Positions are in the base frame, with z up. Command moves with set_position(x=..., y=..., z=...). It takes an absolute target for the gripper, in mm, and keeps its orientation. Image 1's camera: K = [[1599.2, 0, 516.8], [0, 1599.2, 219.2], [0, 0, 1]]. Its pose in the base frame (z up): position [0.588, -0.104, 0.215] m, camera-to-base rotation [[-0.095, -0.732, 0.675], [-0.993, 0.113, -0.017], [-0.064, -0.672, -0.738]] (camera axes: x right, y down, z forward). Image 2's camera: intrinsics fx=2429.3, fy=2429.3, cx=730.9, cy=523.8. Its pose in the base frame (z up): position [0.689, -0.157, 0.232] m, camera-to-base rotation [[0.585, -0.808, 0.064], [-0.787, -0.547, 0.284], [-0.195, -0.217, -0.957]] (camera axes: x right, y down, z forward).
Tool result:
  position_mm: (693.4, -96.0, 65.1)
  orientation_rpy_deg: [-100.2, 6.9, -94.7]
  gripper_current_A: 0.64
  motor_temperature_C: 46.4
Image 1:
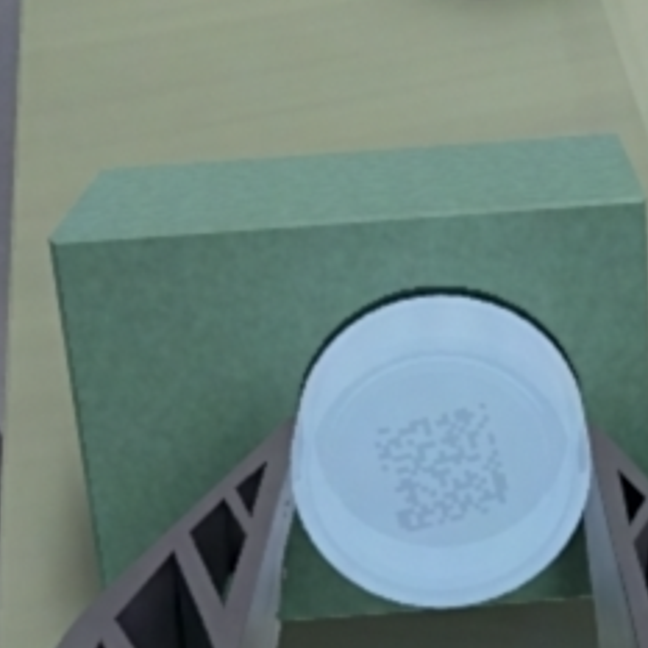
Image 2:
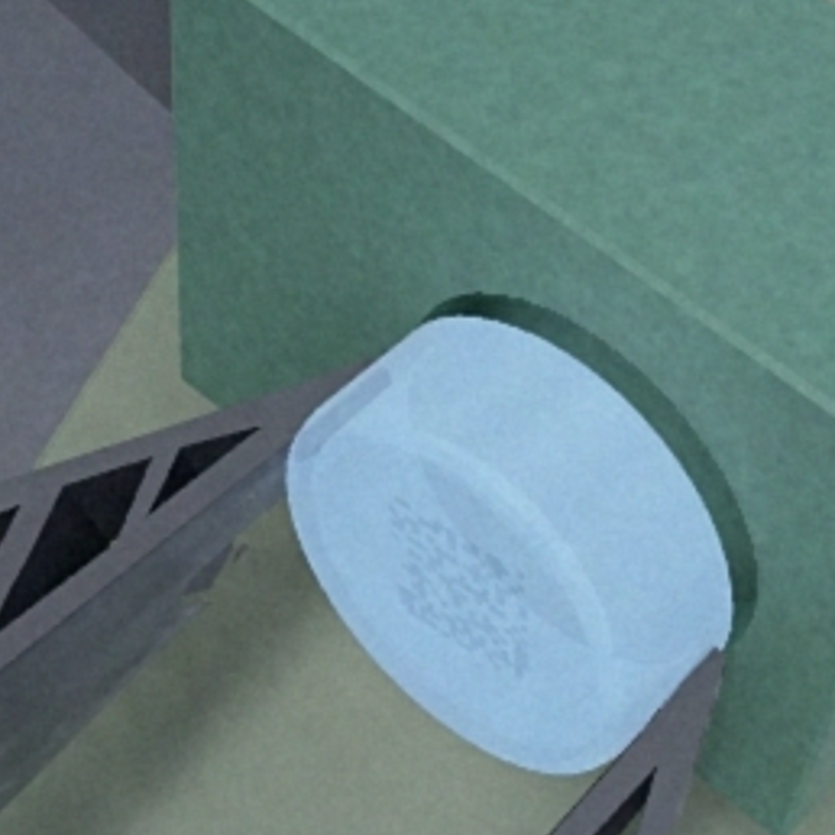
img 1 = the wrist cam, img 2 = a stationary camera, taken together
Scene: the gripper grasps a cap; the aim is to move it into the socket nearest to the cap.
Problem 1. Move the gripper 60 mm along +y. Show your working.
Now at (693.4, -96.0, 65.1)
Move by (0.0, 60.0, 0.0)
x: 693.4 + 0.0 = 693.4
y: -96.0 + 60.0 = -36.0
z: 65.1 + 0.0 = 65.1
Answer: set_position(x=693.4, y=-36.0, z=65.1)
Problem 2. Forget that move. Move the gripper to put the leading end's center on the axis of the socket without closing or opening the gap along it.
set_position(x=693.5, y=-95.9, z=65.2)
